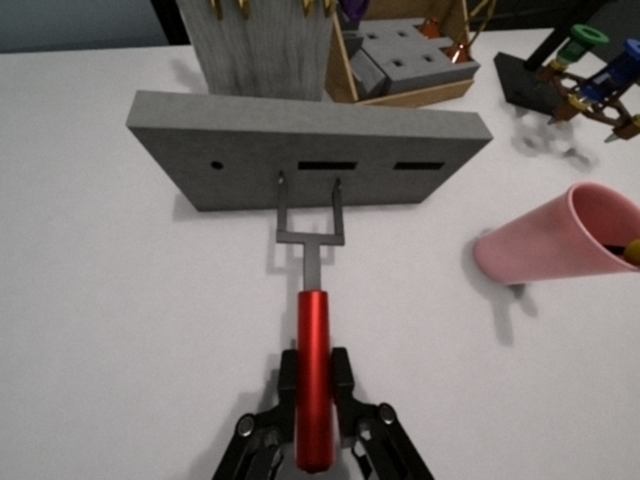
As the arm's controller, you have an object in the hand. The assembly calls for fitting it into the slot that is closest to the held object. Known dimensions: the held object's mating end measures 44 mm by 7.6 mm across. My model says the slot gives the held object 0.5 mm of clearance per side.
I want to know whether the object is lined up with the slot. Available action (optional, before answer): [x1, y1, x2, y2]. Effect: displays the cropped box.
[90, 50, 480, 440]
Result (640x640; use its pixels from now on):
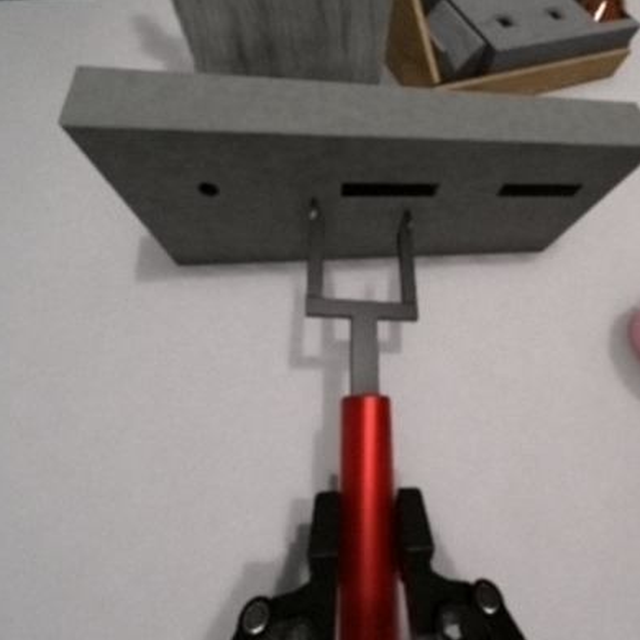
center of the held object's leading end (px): (361, 205)
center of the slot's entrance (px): (390, 190)
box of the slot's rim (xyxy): [340, 182, 440, 197]
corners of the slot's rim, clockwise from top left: (341, 182), (440, 183), (434, 196), (340, 197)
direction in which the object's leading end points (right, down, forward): [-0.03, -0.94, 0.35]
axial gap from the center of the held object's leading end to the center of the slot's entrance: 7.2 mm
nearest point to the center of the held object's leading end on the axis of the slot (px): (393, 202)
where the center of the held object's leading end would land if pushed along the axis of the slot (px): (359, 192)
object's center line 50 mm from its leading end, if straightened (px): (376, 309)

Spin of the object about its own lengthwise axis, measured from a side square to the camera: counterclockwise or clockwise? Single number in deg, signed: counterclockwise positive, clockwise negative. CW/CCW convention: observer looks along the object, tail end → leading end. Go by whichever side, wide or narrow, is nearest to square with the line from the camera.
-11

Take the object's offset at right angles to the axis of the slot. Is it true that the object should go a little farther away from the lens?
Yes

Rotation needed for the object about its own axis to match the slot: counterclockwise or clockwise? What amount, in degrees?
counterclockwise, 5°

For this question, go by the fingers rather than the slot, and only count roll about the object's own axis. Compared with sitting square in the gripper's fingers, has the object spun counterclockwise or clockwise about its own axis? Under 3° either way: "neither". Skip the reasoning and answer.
clockwise

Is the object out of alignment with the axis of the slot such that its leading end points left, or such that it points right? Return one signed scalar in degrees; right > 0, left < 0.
6

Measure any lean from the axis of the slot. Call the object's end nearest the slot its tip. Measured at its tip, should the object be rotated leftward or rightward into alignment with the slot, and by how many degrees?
Leftward, 6°

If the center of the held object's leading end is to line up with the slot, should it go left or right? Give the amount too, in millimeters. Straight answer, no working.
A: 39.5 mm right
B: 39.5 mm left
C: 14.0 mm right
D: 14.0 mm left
C

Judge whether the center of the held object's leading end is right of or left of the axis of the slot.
left
